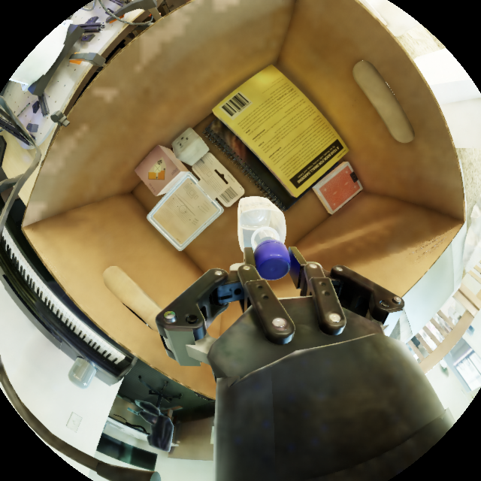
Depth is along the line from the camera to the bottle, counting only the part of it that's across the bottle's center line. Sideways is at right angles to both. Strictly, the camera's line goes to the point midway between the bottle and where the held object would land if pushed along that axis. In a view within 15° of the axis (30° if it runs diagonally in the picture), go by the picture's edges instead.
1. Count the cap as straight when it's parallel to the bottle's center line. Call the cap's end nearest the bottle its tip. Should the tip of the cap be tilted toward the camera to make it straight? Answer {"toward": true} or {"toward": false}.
{"toward": false}
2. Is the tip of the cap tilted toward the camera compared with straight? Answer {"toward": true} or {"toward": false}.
{"toward": true}
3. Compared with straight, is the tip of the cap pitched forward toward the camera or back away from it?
The tip is pitched forward toward the camera.
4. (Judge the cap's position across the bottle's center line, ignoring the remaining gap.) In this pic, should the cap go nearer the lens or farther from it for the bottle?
Farther
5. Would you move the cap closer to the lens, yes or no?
No
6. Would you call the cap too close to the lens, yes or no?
Yes
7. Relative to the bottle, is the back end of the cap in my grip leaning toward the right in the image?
No
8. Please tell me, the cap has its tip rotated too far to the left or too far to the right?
Too far to the right.
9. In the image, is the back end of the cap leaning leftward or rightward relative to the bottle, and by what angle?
Leftward, 6°
